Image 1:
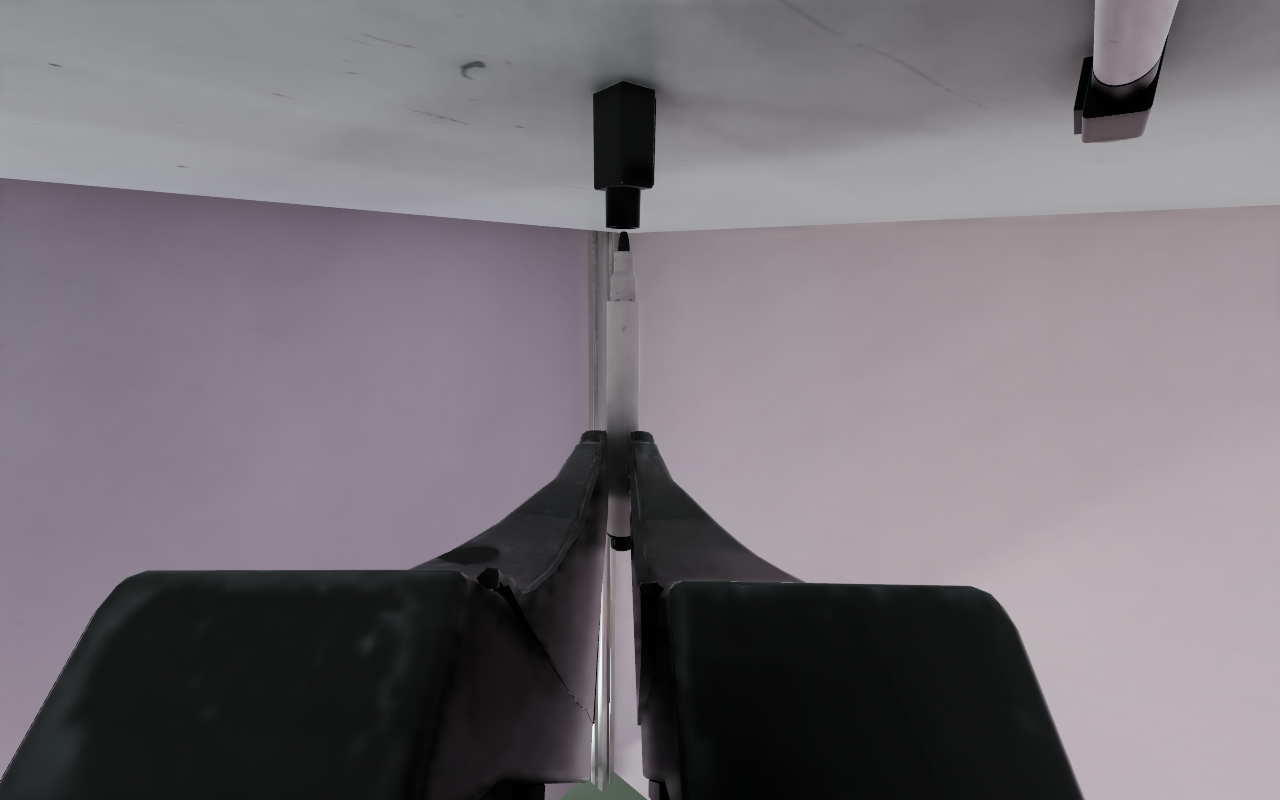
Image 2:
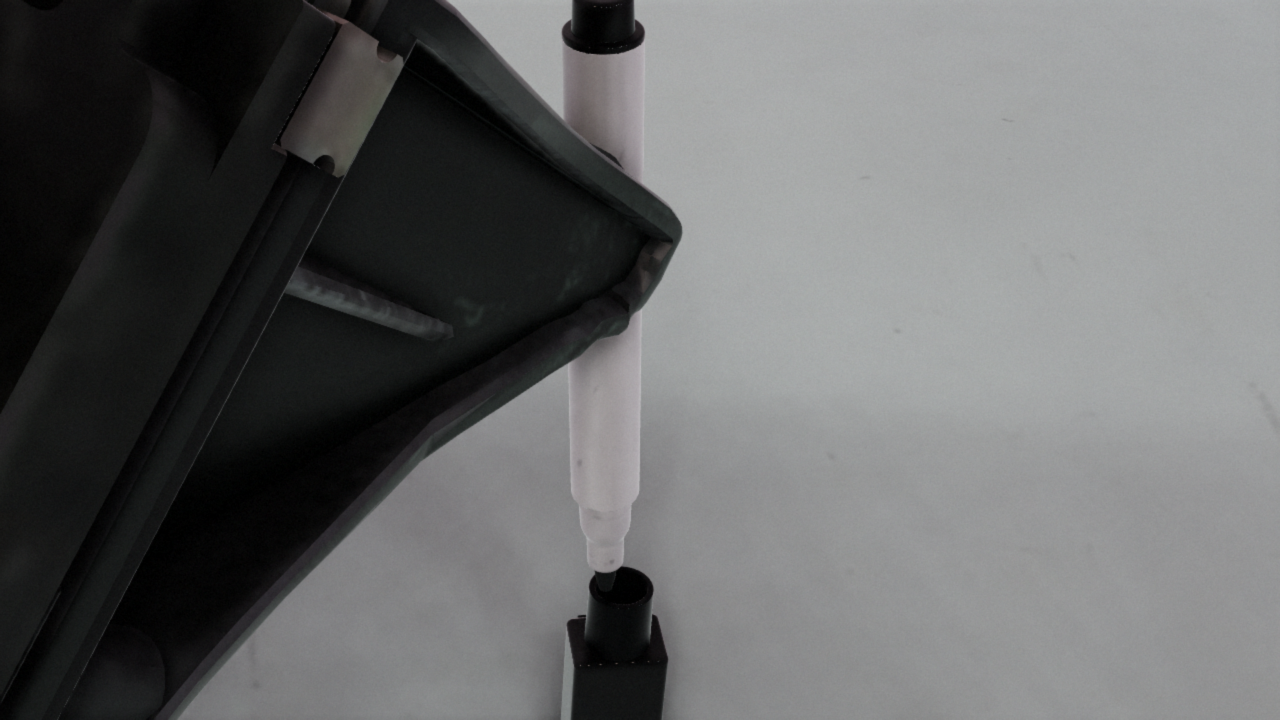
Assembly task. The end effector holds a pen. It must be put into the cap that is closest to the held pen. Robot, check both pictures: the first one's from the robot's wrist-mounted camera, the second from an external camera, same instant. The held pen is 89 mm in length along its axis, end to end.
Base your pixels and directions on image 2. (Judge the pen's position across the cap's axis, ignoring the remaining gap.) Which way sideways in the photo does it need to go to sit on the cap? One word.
right
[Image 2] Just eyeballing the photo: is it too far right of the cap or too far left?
It's too far left.
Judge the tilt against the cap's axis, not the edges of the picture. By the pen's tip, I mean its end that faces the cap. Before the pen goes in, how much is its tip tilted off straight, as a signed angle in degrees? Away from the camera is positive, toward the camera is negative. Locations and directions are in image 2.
+4°
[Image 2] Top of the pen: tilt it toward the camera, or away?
Away
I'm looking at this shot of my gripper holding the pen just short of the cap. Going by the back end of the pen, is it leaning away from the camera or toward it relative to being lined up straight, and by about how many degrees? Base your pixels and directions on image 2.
Toward the camera, 4°
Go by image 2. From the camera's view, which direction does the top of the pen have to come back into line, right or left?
Right
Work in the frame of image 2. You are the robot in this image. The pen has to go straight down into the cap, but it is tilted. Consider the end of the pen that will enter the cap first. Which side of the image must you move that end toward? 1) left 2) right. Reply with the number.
1
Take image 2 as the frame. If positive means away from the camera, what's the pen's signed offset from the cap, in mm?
-2.0 mm
